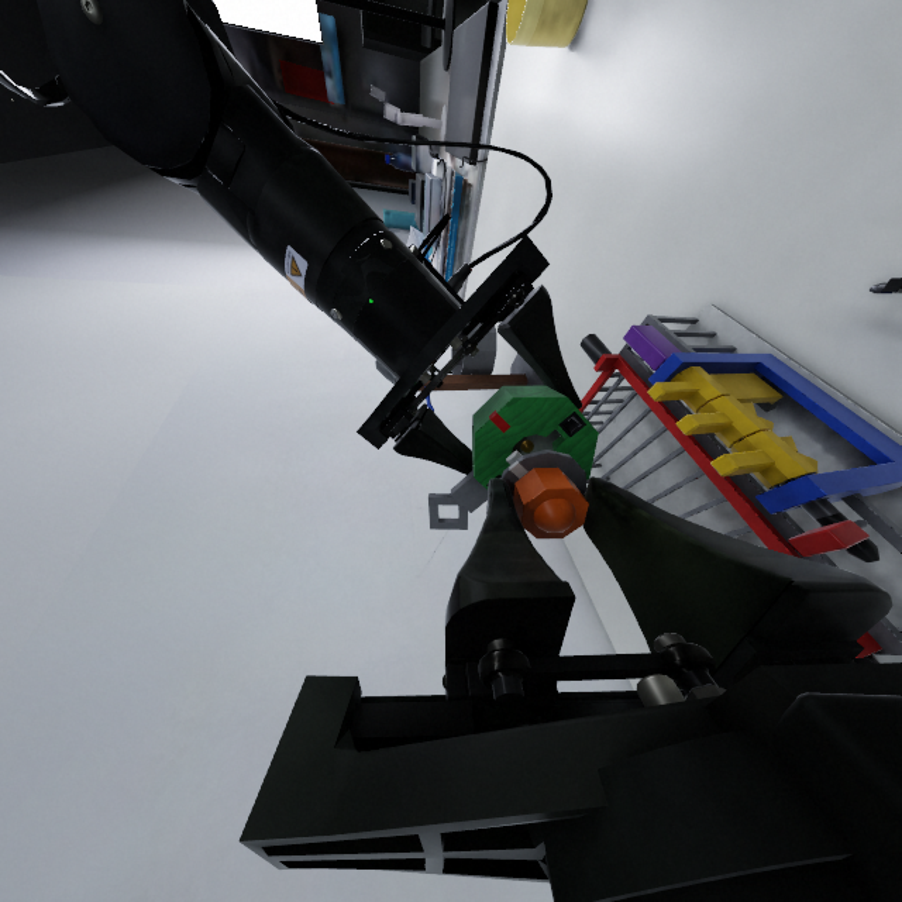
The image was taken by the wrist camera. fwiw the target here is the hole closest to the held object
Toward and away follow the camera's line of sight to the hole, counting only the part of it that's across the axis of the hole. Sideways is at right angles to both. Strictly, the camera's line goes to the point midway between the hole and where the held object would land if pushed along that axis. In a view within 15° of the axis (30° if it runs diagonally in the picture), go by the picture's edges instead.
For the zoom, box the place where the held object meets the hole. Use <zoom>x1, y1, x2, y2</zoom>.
<zoom>440, 370, 620, 550</zoom>
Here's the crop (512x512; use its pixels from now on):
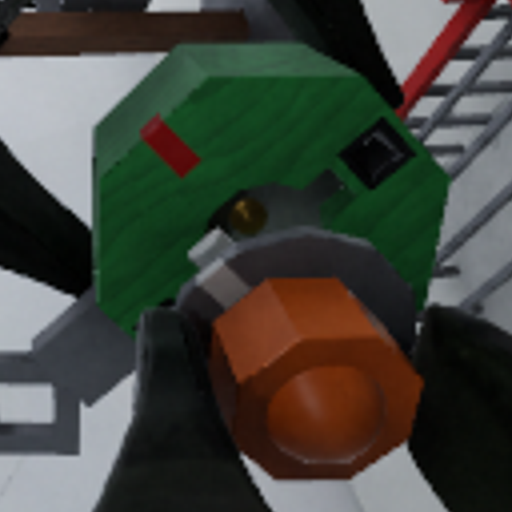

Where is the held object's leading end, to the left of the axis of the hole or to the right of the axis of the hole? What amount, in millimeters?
5.3 mm left

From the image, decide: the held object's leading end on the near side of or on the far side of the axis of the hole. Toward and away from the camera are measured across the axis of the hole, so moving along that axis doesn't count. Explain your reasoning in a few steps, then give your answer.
Leading end at (263, 296), hole at (266, 245)
Gap along the axis ≈ 14.0 mm
Pushed straight in, it lands at (246, 264)
Its miss has a component of 6.6 px to the far side
Scale that way ≈ 4.58 px/mm
Offset = 6.6 / 4.58 = 1.4 mm
So: far side
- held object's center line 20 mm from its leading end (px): (298, 363)
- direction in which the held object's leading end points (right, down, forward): [0.00, -0.44, 0.90]
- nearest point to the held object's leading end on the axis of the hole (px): (286, 276)
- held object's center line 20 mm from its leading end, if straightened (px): (295, 355)
